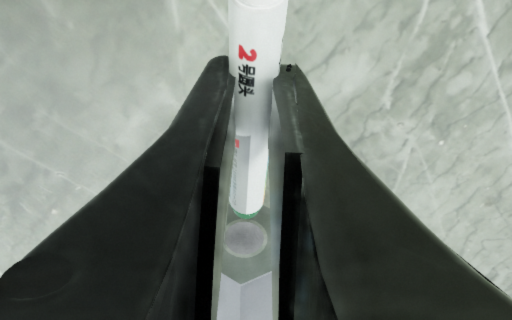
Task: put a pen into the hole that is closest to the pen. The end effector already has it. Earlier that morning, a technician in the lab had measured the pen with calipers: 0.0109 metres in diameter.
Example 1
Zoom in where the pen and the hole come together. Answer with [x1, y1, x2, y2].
[170, 60, 400, 290]
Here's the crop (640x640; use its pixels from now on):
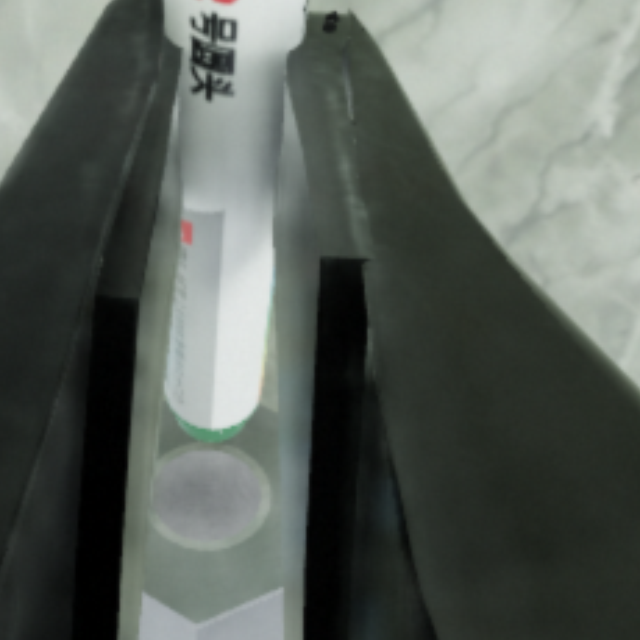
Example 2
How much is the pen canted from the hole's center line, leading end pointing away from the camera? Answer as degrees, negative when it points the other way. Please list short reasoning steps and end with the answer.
If it were straight, the pen would be seen about 37° from end-on
It's seen about 21° from end-on
Its tail end leans 37 - 21 = 16° nearer to the camera, so its leading end points further from the camera
=> 16
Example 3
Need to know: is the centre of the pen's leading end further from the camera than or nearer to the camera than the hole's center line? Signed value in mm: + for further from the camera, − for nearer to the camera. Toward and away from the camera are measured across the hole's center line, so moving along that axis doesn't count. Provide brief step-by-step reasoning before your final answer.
Leading end at (211, 408), hole at (206, 494)
Gap along the axis ≈ 7.2 mm
Pushed straight in, it lands at (210, 444)
Its miss has a component of 50.6 px further from the camera
Scale that way ≈ 6.92 px/mm
Offset = 50.6 / 6.92 = 7.3 mm
=> 7.3
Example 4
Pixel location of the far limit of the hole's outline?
(208, 449)
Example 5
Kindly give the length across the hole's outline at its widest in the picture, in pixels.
109
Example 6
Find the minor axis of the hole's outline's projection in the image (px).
91
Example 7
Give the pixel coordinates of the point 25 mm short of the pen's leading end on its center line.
(216, 320)
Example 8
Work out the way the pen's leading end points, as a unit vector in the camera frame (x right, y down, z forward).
[-0.04, 0.44, 0.90]
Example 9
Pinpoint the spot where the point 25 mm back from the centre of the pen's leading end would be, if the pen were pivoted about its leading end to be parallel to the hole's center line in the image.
(216, 264)
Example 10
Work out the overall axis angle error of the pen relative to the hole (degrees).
16
